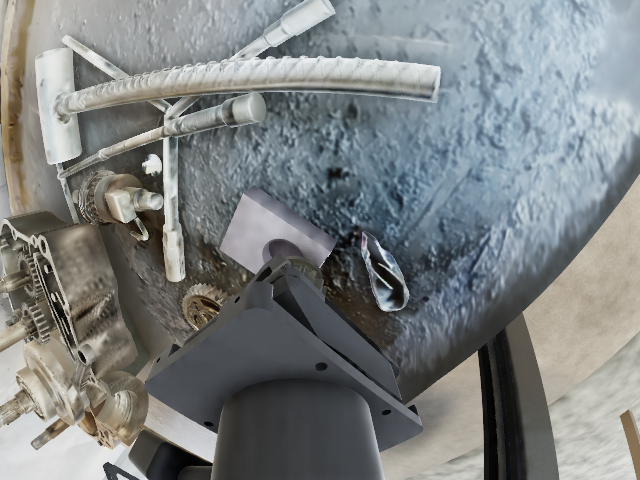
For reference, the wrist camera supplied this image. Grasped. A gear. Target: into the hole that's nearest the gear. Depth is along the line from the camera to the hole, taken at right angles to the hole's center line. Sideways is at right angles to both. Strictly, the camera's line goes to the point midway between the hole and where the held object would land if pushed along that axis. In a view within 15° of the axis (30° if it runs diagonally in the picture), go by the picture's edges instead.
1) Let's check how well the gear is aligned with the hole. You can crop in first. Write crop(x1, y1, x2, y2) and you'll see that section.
crop(240, 180, 400, 340)
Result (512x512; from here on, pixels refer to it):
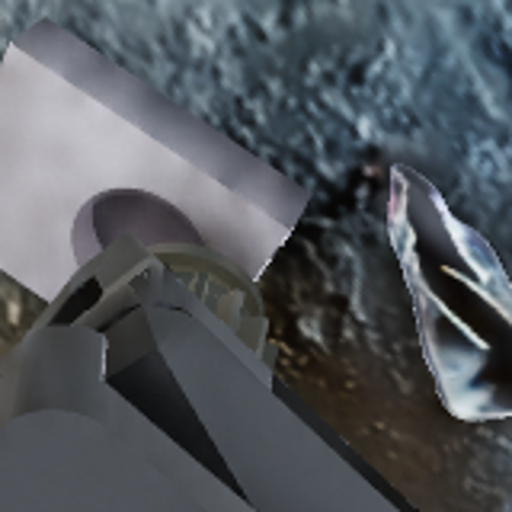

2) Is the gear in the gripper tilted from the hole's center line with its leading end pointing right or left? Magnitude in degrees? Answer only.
left, 10°

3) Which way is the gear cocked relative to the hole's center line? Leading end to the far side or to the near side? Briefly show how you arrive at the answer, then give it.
Leading end at [188, 301]
10 mm back along its center line: [177, 336]
If it were straight, that would be at [170, 329]
The difference has a component of 2.7 px to the far side
At about 3.93 px/mm, that's 2.7 / 3.93 = 0.7 mm
Its rear end leans asin(0.7 / 10) = 4° that way, so its leading end points to the near side
Answer: near side

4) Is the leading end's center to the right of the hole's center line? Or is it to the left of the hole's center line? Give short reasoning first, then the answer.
Leading end at [188, 301], hole at [138, 254]
Gap along the axis ≈ 7.9 mm
Pushed straight in, it lands at [202, 280]
Its miss has a component of 66.4 px right
Scale that way ≈ 4.89 px/mm
Offset = 66.4 / 4.89 = 13.6 mm
Answer: right
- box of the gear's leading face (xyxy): [115, 242, 263, 354]
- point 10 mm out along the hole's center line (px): [119, 280]
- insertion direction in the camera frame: [0.29, -0.45, 0.84]
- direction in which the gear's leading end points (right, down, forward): [0.17, -0.59, 0.79]
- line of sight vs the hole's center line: 39°
